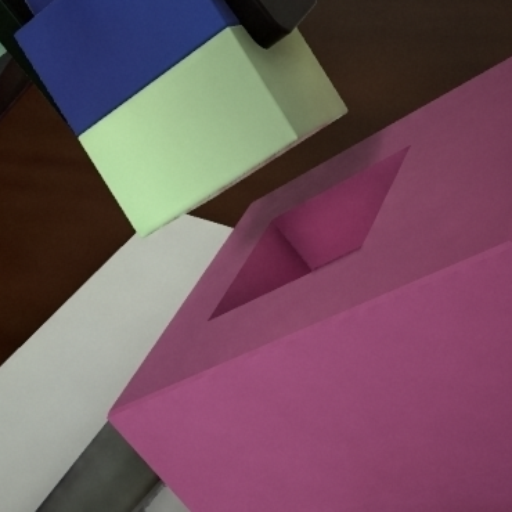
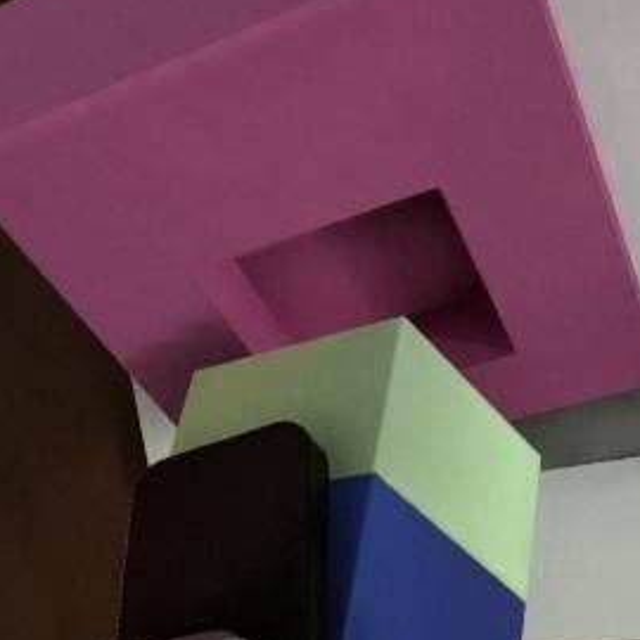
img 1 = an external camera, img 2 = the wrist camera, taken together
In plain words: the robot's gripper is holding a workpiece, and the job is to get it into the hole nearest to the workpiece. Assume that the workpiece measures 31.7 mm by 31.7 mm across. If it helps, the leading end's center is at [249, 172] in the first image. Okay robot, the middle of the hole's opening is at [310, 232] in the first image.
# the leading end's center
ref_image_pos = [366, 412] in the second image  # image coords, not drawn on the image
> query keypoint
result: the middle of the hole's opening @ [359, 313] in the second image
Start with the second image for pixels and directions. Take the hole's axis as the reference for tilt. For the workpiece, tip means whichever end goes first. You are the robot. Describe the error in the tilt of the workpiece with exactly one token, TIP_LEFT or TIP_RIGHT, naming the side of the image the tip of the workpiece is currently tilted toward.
TIP_RIGHT
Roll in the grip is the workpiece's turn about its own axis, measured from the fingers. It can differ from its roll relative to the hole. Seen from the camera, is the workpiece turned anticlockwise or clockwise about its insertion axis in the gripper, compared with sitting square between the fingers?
Anticlockwise
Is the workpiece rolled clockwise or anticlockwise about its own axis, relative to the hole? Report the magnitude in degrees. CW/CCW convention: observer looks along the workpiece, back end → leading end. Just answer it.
12 degrees anticlockwise
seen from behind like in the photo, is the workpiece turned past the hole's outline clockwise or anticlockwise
anticlockwise
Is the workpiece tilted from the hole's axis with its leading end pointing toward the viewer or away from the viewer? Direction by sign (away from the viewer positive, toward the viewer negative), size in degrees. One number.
-6
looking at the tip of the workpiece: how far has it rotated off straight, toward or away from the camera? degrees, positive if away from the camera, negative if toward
-6°
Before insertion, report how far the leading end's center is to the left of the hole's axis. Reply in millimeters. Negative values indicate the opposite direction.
0
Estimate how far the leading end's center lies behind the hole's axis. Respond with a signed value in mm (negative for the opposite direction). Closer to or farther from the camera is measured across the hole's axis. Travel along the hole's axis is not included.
3
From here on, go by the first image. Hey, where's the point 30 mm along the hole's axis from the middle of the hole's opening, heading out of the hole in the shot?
[200, 93]
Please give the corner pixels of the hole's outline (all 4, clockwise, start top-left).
[272, 219], [411, 144], [360, 249], [207, 321]
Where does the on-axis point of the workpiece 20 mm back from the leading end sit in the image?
[186, 72]
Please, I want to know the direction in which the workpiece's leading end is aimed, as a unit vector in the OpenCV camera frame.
[0.53, 0.85, 0.01]
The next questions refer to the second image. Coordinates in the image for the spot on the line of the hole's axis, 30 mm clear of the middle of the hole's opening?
[371, 506]
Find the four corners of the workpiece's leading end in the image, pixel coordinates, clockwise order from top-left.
[192, 370], [404, 313], [542, 455], [337, 488]
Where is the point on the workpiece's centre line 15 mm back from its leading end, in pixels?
[345, 519]
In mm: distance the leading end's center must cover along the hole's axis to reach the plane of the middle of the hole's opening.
14 mm
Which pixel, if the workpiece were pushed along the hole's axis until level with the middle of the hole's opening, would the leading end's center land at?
[360, 329]
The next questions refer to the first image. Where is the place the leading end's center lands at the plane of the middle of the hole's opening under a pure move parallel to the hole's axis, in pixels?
[299, 235]
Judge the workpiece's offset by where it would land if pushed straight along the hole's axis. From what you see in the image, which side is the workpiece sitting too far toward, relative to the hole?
The left
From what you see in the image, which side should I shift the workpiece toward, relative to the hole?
The right
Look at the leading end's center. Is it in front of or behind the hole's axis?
Behind
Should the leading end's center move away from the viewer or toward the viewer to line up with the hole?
Toward
